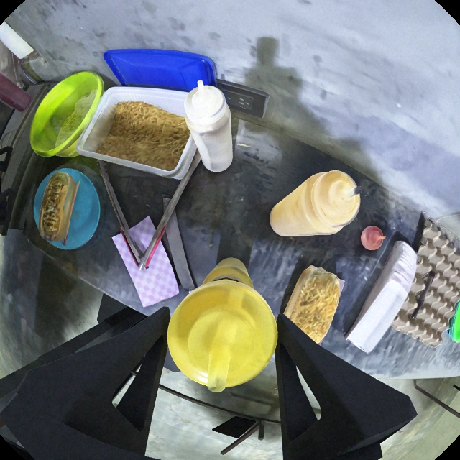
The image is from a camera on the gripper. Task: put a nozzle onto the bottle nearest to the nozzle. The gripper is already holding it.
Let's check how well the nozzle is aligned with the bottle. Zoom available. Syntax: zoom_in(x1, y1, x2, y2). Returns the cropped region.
zoom_in(100, 190, 320, 410)
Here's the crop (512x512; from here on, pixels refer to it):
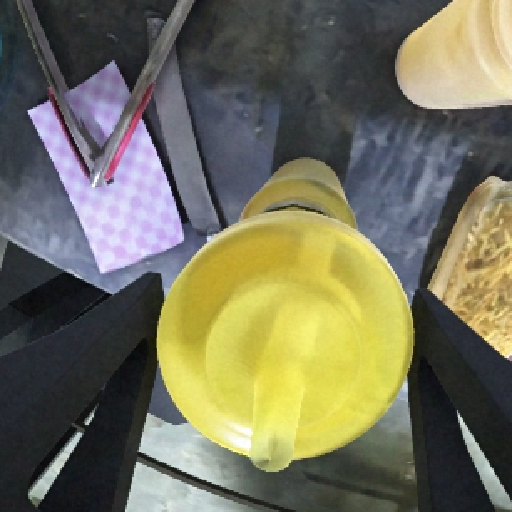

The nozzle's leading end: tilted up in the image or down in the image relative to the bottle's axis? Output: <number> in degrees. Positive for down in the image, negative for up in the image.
4.0

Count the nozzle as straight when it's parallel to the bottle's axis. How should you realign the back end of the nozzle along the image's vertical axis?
Tilt it down

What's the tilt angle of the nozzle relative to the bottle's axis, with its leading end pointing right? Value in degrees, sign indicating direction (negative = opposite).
-1.4

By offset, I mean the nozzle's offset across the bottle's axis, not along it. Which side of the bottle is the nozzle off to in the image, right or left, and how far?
Right, 3.7 mm

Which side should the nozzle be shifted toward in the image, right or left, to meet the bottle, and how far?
Left, 3.7 mm

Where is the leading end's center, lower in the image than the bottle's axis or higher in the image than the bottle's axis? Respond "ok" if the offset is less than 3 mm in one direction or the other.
higher

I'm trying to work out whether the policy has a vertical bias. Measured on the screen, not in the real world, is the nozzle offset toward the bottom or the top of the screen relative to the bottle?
Top

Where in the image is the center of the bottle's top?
(293, 258)

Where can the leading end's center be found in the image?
(286, 328)

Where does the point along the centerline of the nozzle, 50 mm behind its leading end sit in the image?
(273, 444)

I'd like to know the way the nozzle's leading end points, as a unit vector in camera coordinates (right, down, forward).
[0.00, 0.13, 0.99]

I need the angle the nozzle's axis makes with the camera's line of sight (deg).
19.9°

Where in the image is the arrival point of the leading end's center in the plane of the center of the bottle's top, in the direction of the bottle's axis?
(301, 227)
